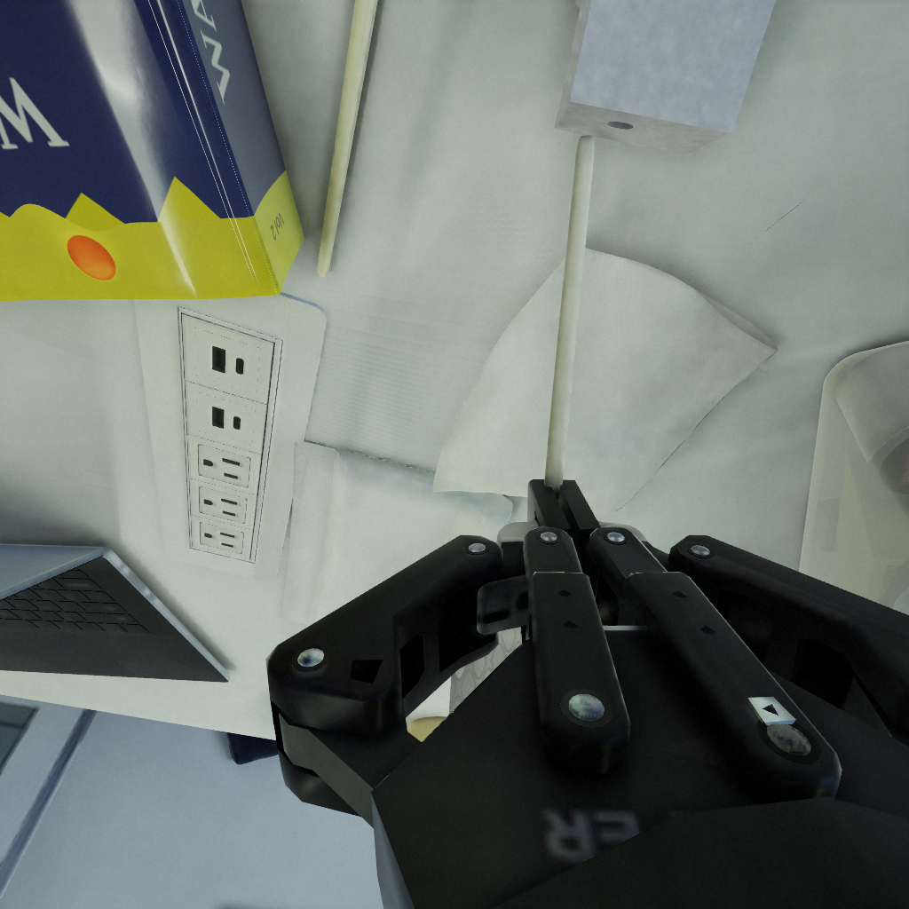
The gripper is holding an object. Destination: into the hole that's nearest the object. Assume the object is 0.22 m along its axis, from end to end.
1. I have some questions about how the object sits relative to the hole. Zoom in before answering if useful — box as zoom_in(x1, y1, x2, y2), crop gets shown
zoom_in(500, 80, 680, 260)
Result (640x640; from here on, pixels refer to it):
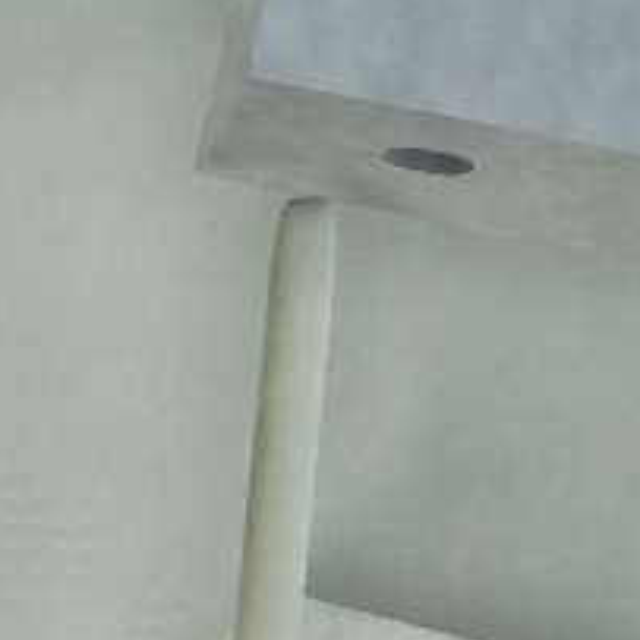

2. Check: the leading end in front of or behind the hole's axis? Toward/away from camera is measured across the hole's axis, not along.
Behind

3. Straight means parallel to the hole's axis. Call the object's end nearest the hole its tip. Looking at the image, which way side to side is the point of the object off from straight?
Left

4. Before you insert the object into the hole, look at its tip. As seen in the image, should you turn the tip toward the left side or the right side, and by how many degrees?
The right side, 9 degrees

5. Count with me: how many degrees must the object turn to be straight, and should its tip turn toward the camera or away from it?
6 degrees, away from the camera.

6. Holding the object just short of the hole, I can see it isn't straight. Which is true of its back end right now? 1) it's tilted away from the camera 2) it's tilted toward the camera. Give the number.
1

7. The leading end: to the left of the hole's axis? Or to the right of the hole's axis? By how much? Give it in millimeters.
7 mm left

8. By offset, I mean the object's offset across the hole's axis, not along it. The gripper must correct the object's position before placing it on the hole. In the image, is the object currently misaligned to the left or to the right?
To the left
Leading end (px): (308, 199)
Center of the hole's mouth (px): (428, 161)
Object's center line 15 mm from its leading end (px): (285, 446)
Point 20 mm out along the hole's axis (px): (342, 492)
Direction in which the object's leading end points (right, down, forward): [0.00, -0.90, -0.43]
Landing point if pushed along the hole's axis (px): (319, 152)
